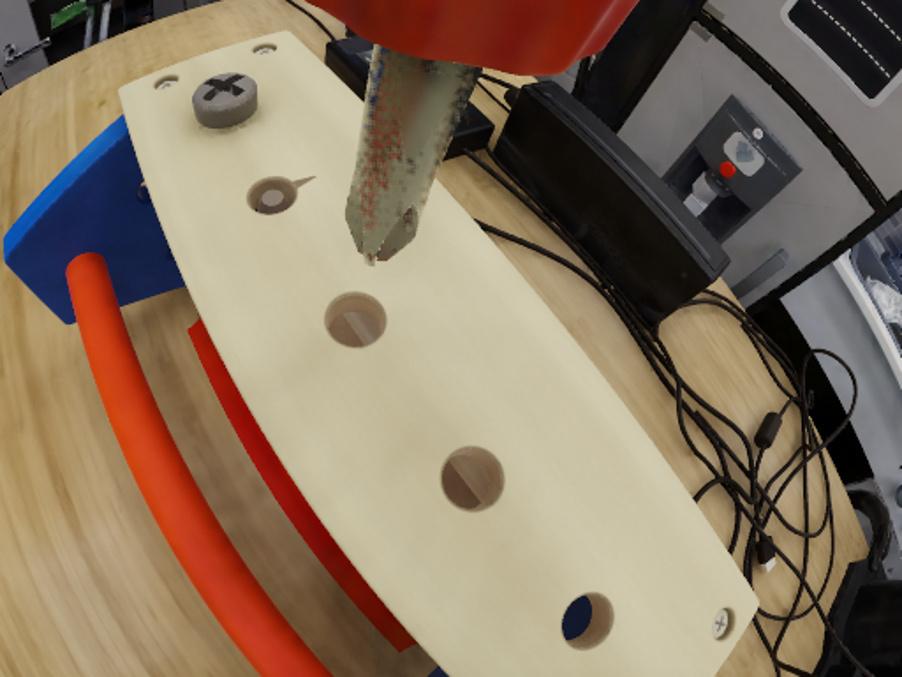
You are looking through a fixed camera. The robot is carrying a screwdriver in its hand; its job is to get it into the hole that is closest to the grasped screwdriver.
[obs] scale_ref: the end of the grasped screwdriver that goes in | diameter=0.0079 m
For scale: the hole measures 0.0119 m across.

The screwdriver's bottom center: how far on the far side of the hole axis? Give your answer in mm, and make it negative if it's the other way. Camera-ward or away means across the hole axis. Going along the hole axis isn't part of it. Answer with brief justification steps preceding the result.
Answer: Bottom at (373, 254), hole at (355, 318)
Gap along the axis ≈ 19.1 mm
Pushed straight in, it lands at (365, 306)
Its miss has a component of 13.6 px farther from the camera
Scale that way ≈ 4.23 px/mm
Offset = 13.6 / 4.23 = 3.2 mm
Final answer: +3.2

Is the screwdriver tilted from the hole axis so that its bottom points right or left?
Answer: Left

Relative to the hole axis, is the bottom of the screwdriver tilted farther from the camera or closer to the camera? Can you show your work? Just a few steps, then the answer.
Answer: If it were straight, the screwdriver would be seen about 35° from end-on
It's seen about 26° from end-on
Its top leans 35 - 26 = 9° closer to the camera, so its bottom points farther from the camera
Final answer: Farther

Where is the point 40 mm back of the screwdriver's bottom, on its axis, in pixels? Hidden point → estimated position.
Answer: (420, 80)

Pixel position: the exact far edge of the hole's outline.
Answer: (358, 293)

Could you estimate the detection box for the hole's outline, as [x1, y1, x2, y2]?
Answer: [326, 293, 384, 345]

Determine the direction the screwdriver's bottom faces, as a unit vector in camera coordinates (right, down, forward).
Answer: [-0.27, 0.25, 0.93]
